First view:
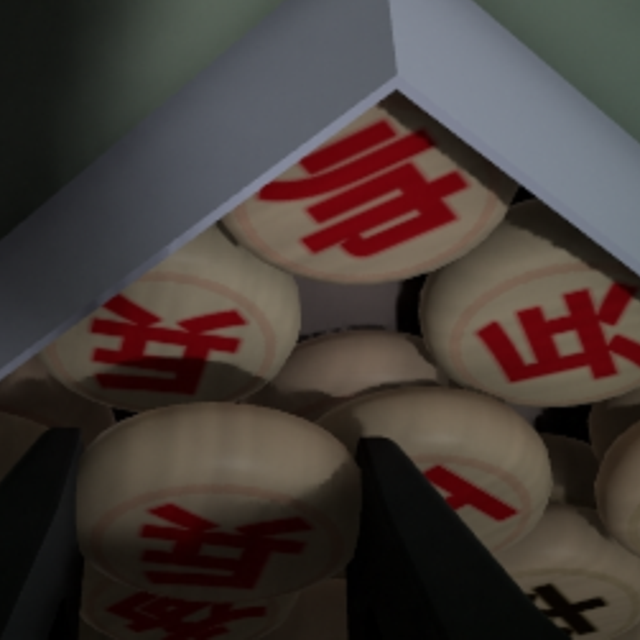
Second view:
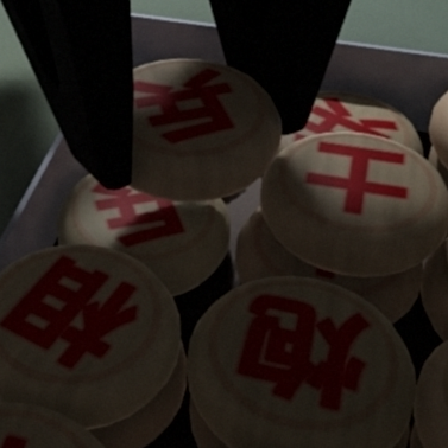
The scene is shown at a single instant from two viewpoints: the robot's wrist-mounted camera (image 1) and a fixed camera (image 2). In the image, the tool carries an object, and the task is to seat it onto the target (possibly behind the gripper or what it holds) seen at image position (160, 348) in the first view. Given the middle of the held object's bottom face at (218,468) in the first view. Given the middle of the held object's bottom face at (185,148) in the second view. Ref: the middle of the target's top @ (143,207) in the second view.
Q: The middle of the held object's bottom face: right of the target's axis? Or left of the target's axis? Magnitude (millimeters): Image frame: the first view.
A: 6 mm right

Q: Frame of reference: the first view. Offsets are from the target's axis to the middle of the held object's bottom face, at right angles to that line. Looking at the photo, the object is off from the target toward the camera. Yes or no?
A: No

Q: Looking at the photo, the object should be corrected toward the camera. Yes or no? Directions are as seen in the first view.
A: Yes

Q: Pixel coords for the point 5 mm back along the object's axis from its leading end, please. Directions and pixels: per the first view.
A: (217,518)

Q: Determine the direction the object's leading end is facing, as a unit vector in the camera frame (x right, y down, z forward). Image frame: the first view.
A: [0.02, -0.78, 0.63]

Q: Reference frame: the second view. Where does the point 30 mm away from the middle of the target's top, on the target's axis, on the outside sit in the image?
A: (141,42)

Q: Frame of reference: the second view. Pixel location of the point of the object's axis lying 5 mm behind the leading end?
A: (186,121)

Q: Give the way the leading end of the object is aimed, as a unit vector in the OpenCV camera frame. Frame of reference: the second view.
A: [0.04, 0.79, 0.61]

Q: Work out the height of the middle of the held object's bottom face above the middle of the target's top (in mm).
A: 11

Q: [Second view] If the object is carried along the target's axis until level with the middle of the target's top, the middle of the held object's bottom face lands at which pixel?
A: (183,206)

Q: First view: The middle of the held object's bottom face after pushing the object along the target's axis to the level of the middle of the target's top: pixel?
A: (219,365)
